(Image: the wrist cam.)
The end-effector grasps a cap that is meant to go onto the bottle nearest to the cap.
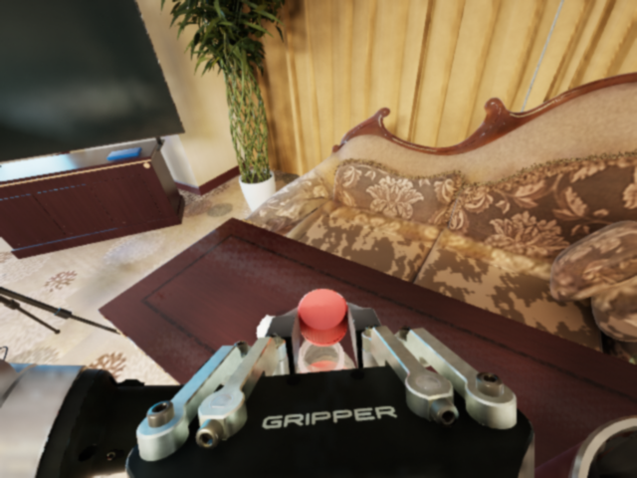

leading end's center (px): [323, 323]
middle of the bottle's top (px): [320, 356]
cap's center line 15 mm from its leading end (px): [322, 310]
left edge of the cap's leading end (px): [299, 326]
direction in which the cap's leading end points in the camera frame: [0.05, 0.72, 0.69]
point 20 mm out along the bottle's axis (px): [318, 340]
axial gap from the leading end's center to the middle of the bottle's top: 31 mm
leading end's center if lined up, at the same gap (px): [317, 331]
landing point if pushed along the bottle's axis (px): [326, 348]
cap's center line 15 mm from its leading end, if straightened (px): [322, 308]
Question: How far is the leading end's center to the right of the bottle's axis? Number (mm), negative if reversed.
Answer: +4
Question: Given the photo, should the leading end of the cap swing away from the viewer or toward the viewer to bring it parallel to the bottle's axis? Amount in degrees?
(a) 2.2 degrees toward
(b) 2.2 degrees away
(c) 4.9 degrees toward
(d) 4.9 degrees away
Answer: c
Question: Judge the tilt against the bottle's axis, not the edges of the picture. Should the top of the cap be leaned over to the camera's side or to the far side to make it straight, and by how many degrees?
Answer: To the far side, 4.9 degrees.
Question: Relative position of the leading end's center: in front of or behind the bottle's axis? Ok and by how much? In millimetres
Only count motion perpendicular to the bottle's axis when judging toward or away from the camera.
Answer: behind, 5 mm
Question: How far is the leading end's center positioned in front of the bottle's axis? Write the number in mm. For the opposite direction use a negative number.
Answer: -5
